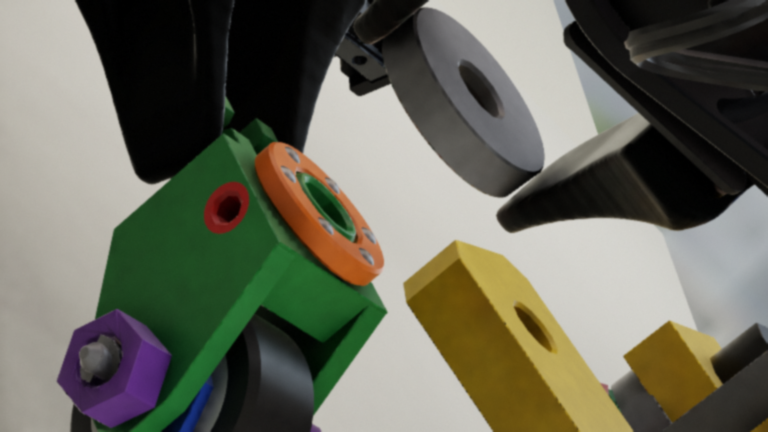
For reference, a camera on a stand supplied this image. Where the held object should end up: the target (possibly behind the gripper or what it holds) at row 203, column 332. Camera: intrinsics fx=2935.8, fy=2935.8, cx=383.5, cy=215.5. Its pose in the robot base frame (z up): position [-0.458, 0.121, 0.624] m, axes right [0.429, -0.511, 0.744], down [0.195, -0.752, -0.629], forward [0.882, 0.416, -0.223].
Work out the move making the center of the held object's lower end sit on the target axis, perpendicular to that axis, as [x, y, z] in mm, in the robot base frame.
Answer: [0.5, 2.1, 0.0]
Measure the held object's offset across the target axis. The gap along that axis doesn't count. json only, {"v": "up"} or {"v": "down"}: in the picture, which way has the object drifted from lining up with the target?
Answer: {"v": "down"}
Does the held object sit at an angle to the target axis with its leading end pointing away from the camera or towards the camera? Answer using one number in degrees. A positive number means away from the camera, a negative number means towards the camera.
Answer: 8
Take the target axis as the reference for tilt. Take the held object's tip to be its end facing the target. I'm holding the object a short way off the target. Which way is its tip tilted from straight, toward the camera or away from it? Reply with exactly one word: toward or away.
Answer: away
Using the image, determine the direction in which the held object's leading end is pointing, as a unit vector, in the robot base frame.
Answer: [0.10, 0.12, -0.99]
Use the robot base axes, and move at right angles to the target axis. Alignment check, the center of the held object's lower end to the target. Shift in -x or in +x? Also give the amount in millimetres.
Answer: 0.5 mm +x
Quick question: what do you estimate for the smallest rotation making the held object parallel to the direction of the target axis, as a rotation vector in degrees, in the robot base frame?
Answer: [-7, 5, 0]
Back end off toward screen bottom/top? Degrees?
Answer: Toward screen bottom, 4°
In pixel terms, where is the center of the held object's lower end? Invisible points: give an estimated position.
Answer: [446, 114]
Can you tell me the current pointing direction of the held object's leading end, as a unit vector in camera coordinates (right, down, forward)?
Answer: [-0.75, 0.55, 0.35]
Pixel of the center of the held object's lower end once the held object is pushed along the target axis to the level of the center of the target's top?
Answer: [335, 209]
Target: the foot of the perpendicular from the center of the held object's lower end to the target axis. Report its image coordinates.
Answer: [443, 108]
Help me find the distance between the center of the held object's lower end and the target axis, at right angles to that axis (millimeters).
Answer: 2.1
